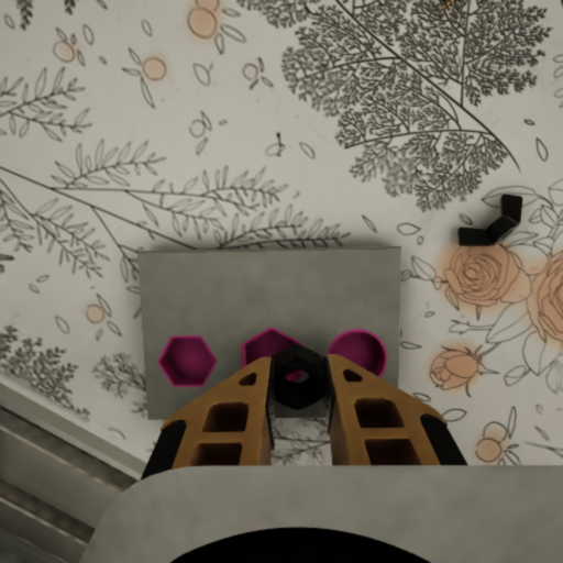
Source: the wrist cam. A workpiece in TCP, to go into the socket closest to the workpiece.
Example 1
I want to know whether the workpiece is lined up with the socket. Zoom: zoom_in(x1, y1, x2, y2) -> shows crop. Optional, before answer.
zoom_in(180, 240, 380, 440)
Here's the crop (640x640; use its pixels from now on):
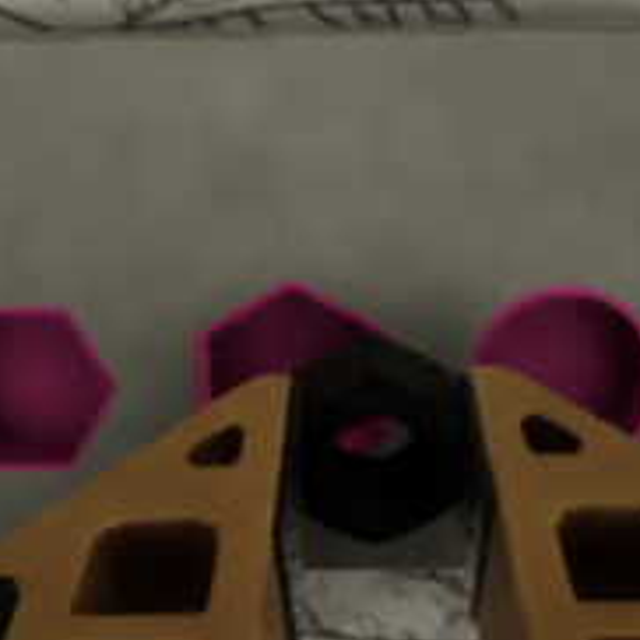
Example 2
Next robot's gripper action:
Swing the workpiece's rear end 11.0° nearer to the camera, pivoting on its leading end. Move the workpiece 8.9 mm to the left. Then guide it straight in.
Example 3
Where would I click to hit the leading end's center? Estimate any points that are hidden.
(371, 411)
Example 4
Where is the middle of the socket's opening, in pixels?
(292, 385)
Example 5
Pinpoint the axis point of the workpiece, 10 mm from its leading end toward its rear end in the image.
(374, 464)
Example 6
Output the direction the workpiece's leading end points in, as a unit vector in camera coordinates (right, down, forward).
[0.01, -0.30, 0.95]
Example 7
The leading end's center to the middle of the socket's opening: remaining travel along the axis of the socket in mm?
9.4 mm
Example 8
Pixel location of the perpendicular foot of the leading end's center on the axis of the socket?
(289, 413)
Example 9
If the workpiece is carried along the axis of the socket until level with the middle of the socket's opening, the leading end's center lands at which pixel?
(368, 383)
